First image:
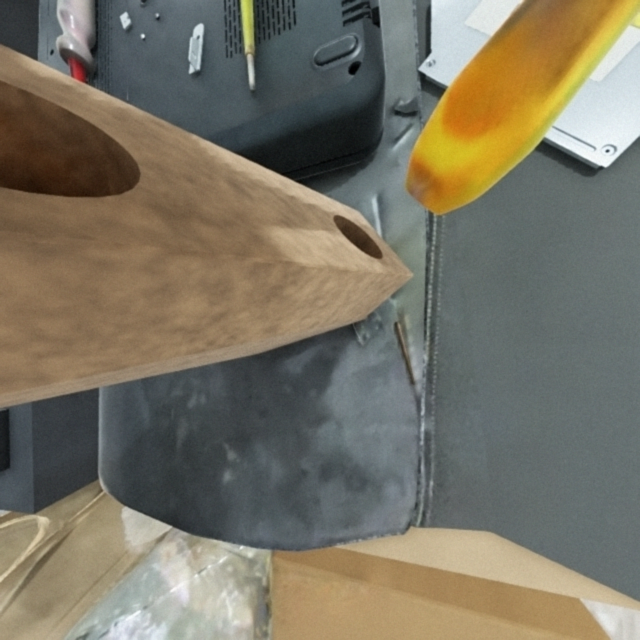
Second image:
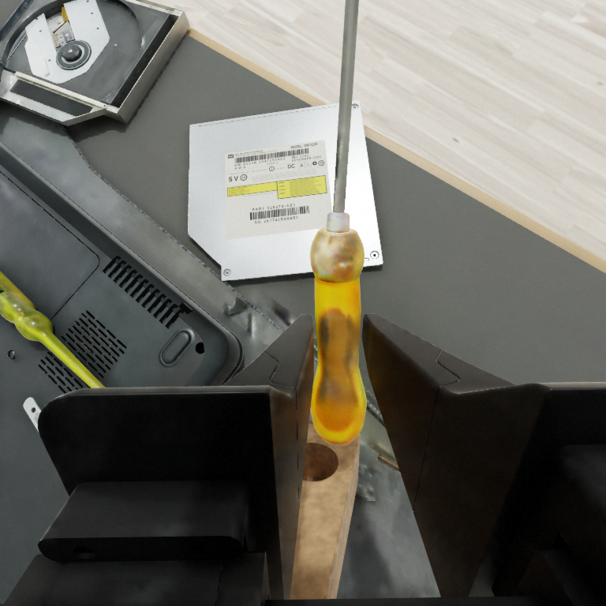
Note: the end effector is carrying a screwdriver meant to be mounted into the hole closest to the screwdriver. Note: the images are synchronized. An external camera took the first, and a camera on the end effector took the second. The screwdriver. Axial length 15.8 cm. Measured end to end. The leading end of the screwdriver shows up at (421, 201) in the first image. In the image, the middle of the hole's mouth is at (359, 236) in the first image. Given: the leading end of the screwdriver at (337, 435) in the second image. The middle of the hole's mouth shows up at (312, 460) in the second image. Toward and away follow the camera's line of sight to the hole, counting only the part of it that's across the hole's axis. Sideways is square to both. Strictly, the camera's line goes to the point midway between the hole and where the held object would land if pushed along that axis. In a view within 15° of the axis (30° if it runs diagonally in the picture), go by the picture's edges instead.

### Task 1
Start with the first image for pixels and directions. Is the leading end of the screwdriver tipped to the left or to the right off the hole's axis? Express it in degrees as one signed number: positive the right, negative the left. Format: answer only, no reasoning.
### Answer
3

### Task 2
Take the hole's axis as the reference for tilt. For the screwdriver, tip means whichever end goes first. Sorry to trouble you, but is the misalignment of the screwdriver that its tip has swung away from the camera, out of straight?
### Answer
Yes

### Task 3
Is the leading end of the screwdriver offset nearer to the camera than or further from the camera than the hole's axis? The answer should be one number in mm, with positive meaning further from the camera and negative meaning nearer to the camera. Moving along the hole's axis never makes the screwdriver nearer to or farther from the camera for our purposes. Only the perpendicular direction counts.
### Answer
-10.5

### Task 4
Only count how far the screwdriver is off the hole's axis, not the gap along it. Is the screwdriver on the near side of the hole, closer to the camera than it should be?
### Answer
Yes

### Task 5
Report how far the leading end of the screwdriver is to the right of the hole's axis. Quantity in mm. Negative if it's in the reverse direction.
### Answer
7.7

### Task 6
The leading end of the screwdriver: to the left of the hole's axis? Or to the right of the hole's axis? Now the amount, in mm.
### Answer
right, 7.7 mm

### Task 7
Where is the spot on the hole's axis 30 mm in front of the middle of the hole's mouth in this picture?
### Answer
(431, 145)

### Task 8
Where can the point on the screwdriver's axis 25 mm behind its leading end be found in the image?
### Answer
(533, 68)

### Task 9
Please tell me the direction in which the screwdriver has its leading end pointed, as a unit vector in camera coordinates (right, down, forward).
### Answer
[-0.46, 0.55, 0.69]

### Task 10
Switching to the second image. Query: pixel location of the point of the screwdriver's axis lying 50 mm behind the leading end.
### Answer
(339, 322)

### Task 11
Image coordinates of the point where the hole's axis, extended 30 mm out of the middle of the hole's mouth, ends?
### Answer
(312, 400)

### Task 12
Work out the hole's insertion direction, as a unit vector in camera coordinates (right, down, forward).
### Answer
[0.00, 0.96, 0.28]

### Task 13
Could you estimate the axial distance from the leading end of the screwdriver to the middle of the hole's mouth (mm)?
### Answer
19.8 mm

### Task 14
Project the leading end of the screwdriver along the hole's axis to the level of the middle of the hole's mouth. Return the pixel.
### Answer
(336, 475)

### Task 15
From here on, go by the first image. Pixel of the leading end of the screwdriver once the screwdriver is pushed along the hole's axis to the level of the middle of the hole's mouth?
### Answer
(370, 258)
